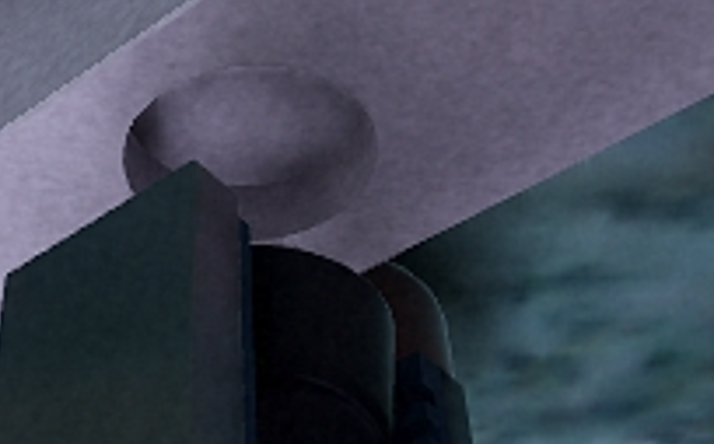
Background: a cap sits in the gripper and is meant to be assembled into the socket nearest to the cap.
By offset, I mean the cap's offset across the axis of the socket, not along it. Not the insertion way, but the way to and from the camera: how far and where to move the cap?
2.0 mm closer to the camera
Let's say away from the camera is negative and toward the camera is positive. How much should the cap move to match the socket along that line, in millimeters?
+2.0 mm
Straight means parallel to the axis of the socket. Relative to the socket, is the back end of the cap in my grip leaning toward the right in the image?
No
